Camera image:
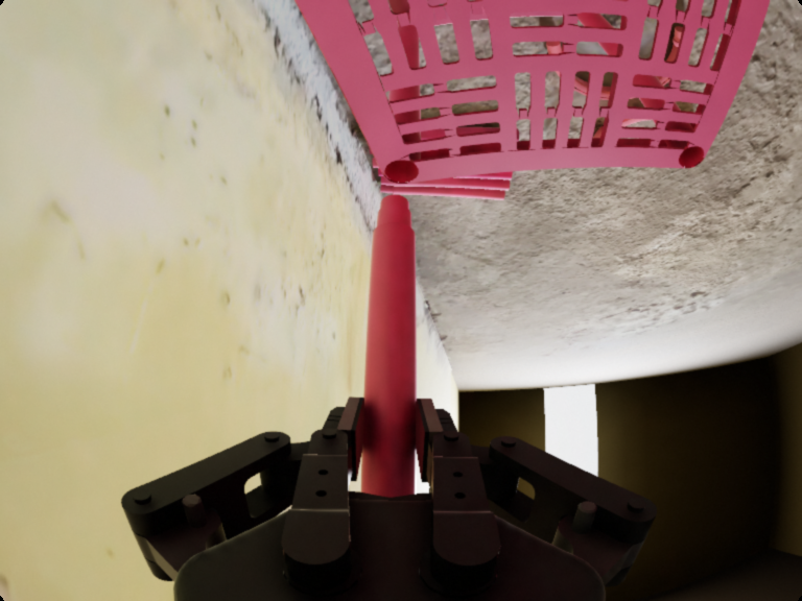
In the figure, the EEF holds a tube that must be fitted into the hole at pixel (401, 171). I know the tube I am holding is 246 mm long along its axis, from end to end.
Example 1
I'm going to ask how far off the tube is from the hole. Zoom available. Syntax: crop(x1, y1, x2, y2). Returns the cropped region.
crop(300, 150, 470, 320)
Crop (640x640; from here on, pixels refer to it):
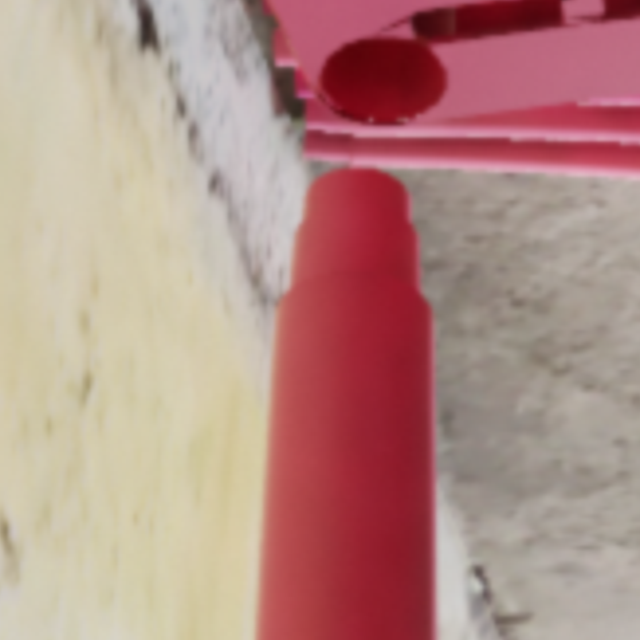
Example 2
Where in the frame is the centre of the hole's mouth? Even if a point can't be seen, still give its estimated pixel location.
(383, 79)
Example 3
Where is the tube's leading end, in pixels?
(357, 203)
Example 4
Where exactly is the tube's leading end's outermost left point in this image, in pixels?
(303, 202)
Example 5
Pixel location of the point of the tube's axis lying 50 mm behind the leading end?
(350, 461)
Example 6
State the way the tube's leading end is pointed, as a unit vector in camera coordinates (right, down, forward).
[0.01, -0.90, 0.44]
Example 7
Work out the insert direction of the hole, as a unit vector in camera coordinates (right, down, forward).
[0.03, -0.93, 0.36]
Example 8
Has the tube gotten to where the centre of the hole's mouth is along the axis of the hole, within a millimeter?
No
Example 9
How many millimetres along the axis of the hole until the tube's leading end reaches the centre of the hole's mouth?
19.8 mm
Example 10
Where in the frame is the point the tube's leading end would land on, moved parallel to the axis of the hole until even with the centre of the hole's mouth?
(361, 114)
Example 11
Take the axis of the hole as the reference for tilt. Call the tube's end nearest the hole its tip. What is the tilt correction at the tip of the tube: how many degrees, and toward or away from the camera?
5° toward the camera
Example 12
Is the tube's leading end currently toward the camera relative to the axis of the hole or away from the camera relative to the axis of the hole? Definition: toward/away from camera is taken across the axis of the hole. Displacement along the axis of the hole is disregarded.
Away
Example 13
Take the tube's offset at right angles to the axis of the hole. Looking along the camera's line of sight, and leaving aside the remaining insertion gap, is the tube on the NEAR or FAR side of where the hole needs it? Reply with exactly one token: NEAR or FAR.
FAR
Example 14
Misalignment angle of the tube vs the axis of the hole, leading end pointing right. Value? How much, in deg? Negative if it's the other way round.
-1
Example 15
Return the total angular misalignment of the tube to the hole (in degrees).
5°
